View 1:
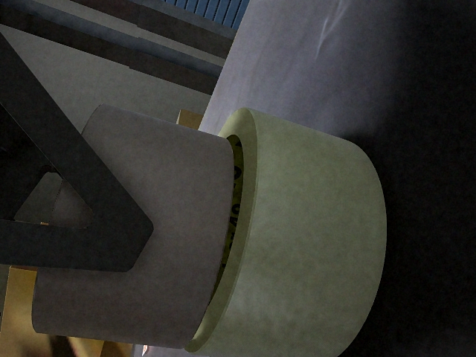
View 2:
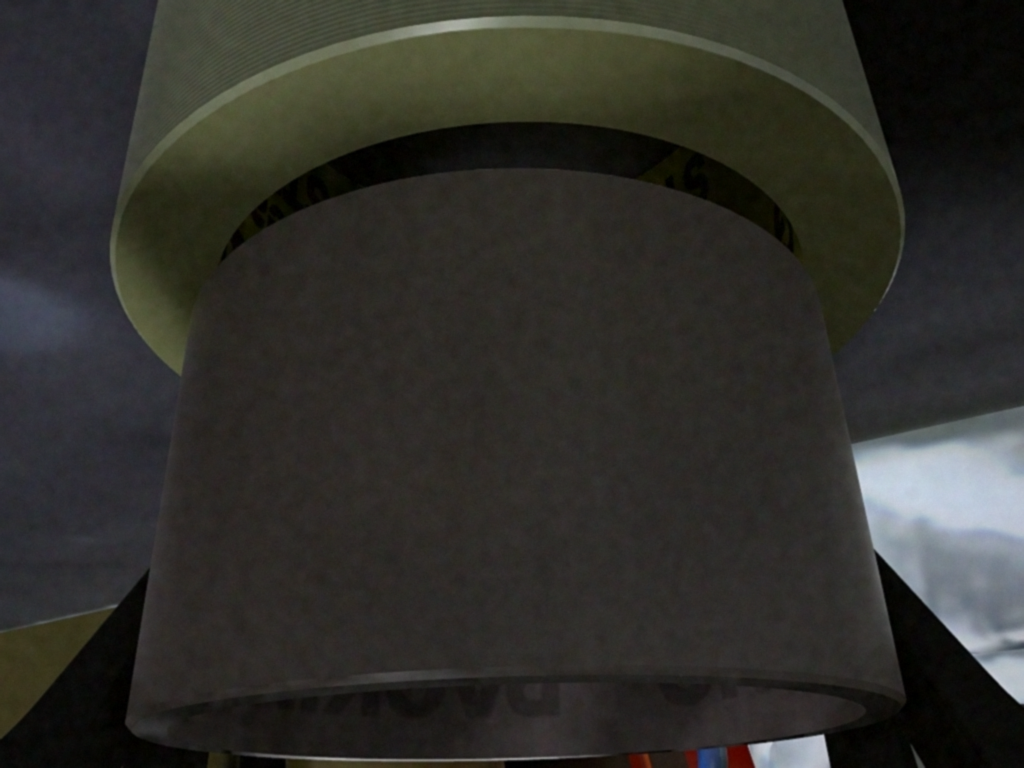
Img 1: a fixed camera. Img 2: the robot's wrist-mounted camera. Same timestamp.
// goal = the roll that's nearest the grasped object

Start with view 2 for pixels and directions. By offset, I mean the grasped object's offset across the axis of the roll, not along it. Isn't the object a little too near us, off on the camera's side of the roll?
No
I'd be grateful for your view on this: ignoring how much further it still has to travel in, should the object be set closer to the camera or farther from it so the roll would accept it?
closer
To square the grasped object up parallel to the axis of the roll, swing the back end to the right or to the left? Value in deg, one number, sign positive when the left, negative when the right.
-1
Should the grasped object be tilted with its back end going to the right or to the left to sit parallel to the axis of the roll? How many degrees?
Right, 1°
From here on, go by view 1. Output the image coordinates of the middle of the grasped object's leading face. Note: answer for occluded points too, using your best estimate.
(199, 236)
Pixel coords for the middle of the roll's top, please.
(208, 221)
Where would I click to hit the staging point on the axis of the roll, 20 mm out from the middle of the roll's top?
(162, 211)
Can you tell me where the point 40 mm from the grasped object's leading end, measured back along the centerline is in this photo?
(99, 216)
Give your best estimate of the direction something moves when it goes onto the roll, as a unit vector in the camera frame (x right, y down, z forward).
[0.93, 0.25, 0.28]
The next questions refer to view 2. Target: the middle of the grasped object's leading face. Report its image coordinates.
(507, 366)
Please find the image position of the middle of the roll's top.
(511, 325)
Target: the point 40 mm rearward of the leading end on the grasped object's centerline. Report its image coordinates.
(515, 661)
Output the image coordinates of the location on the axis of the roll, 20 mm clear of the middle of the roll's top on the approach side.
(517, 463)
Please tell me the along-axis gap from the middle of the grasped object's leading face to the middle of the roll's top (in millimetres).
2.7 mm
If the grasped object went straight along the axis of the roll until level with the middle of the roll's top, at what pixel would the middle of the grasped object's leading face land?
(506, 349)
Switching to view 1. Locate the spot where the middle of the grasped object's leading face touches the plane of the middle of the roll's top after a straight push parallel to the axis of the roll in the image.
(205, 237)
